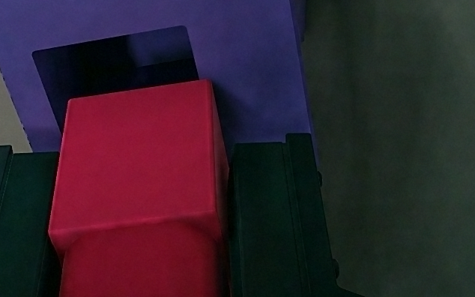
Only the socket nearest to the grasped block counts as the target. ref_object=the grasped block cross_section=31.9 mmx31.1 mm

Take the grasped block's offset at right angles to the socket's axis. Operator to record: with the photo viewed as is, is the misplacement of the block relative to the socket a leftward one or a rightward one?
Rightward
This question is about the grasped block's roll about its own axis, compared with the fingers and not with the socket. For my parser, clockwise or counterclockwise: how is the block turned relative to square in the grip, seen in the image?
counterclockwise
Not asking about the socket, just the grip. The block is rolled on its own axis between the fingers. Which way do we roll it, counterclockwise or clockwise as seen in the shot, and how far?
Clockwise, 7.2°
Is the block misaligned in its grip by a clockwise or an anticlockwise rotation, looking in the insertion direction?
Anticlockwise
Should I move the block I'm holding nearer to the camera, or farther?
I should move it nearer.
